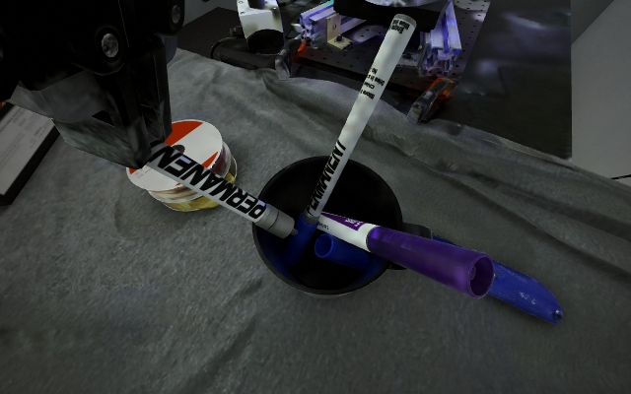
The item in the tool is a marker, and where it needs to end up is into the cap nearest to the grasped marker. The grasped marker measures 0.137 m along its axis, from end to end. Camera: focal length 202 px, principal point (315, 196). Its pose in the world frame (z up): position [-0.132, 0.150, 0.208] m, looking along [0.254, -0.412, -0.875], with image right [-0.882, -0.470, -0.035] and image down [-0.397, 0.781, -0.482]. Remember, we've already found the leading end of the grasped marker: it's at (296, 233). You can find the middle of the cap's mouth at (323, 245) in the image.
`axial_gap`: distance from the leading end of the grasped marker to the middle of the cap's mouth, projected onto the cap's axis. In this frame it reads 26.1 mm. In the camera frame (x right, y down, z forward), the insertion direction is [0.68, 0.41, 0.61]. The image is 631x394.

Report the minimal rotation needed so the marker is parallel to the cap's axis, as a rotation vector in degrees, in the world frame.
[-5, -3, 5]
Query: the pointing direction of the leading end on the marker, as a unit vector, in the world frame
[-0.66, -0.14, -0.74]
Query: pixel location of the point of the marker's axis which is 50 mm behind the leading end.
(218, 189)
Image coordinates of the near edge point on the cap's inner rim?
(330, 248)
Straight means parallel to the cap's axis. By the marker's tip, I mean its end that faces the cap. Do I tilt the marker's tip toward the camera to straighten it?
No.
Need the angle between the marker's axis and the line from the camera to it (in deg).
57°
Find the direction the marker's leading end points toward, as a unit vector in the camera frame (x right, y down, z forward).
[0.68, 0.51, 0.53]
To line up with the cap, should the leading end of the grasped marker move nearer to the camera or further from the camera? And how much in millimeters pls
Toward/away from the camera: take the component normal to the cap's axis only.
Further, 1.4 mm
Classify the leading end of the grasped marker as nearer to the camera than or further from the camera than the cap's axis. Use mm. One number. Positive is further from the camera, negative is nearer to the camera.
-1.4
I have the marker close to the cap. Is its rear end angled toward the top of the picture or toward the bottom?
Top
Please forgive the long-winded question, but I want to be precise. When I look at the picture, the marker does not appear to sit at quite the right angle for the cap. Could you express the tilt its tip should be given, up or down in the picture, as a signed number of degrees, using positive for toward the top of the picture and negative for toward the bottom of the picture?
+6°
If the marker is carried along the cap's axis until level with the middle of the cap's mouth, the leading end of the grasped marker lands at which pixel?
(325, 244)
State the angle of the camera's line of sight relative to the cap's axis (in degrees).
44°
